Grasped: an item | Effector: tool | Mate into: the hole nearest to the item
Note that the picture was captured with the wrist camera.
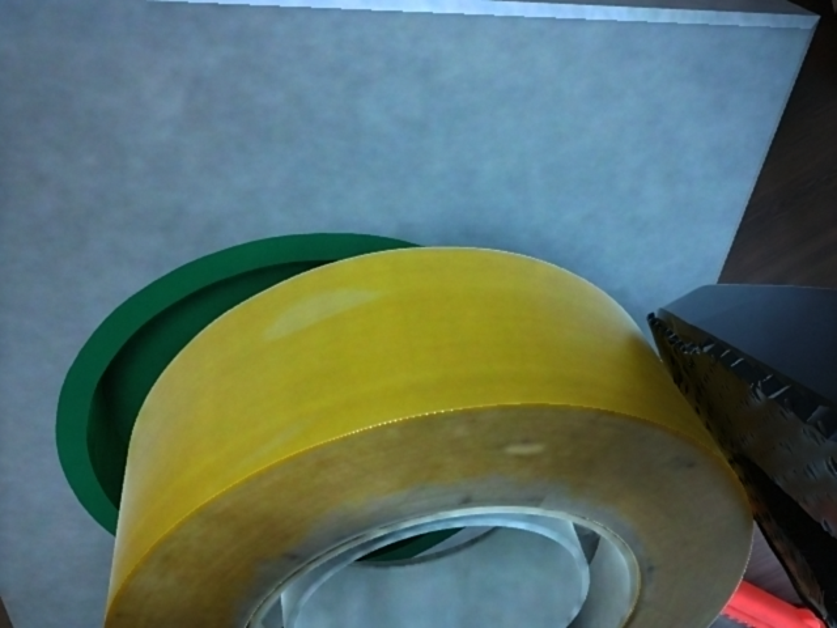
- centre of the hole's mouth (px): [318, 439]
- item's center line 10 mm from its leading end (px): [425, 545]
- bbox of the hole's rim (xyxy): [87, 260, 523, 570]
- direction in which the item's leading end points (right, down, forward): [-0.18, -0.62, 0.77]
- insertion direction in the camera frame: [-0.19, -0.59, 0.78]
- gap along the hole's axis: 16.6 mm
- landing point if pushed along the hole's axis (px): [382, 361]
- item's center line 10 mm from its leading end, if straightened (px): [425, 543]
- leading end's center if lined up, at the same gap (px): [330, 546]

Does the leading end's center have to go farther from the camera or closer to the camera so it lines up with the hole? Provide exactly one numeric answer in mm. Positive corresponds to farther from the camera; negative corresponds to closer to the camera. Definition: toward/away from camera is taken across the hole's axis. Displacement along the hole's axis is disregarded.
11.4

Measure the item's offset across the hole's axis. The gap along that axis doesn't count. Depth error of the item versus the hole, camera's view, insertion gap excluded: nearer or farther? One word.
nearer

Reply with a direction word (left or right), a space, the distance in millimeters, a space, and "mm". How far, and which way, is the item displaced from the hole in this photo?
right 9.6 mm

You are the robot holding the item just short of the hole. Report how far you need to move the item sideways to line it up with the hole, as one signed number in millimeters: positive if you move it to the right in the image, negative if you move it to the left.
-9.6 mm

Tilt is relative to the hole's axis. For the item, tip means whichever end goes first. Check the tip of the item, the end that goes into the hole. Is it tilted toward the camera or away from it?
Toward the camera
